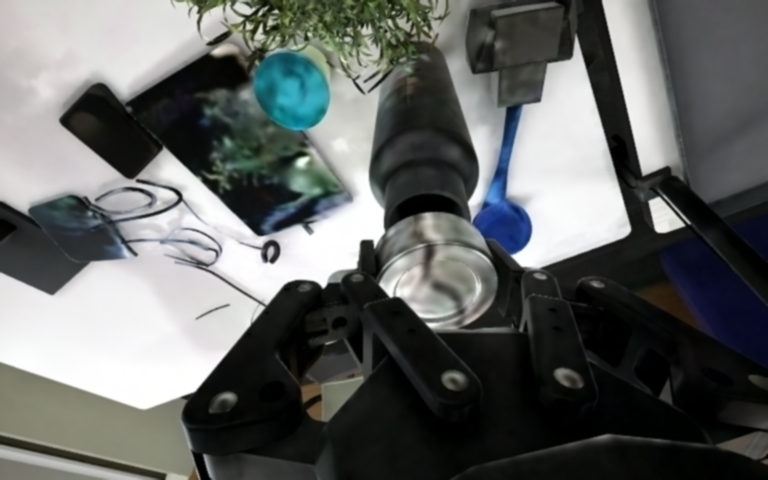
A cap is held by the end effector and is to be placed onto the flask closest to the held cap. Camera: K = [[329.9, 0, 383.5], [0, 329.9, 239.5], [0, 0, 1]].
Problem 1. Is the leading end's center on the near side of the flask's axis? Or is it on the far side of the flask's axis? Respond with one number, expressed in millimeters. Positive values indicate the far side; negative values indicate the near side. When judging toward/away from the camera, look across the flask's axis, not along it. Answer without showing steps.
-0.2
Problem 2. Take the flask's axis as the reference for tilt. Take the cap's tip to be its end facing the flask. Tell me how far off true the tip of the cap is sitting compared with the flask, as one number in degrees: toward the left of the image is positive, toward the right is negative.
6°
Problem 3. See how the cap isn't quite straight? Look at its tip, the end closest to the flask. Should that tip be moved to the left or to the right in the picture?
Right
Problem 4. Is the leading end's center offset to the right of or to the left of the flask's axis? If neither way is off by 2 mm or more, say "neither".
neither
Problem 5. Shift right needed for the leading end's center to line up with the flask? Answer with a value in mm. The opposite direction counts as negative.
0.7
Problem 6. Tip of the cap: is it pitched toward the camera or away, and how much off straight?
Away, 7°
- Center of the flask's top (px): (426, 225)
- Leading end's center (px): (428, 260)
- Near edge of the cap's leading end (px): (423, 212)
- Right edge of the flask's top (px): (471, 221)
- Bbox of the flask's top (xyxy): [383, 189, 471, 255]
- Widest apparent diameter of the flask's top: 88 px
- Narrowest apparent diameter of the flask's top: 66 px
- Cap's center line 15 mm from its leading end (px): (433, 280)
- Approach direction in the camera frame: [0.04, -0.69, 0.73]
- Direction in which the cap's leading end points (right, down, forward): [-0.05, -0.58, 0.81]
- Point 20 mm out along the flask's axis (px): (429, 250)
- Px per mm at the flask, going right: 1.8
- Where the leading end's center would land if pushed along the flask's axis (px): (425, 224)
